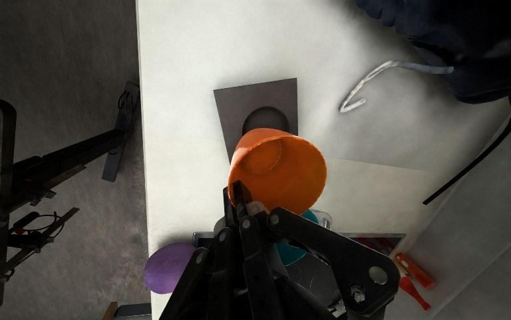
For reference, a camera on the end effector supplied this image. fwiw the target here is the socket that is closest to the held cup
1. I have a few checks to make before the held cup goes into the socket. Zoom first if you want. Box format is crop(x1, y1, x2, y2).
crop(170, 80, 310, 220)
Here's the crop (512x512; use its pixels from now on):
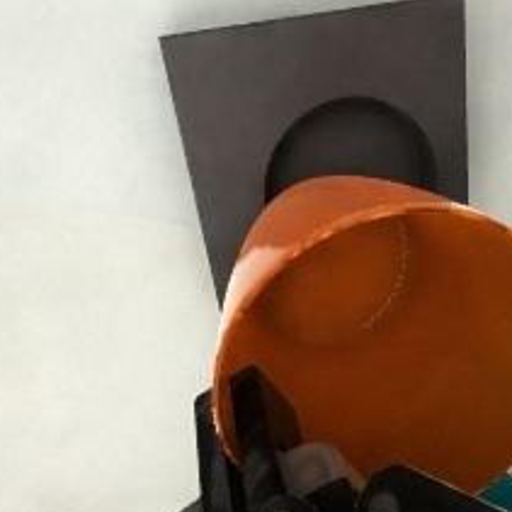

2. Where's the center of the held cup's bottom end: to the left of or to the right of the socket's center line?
Left

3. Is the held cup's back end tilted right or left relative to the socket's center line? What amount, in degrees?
0°

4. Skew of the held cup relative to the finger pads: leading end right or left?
Left

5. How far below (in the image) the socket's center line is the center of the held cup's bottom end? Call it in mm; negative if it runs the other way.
17.2

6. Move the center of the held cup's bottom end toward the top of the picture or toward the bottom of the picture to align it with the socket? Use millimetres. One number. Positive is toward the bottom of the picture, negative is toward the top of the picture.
-17.2
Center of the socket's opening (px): (352, 190)
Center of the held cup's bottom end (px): (326, 253)
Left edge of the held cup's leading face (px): (247, 258)
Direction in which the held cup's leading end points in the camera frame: [-0.18, -0.41, 0.89]
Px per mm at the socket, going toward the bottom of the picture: 2.9
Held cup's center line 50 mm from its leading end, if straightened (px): (366, 321)
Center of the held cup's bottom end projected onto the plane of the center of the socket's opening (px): (318, 240)
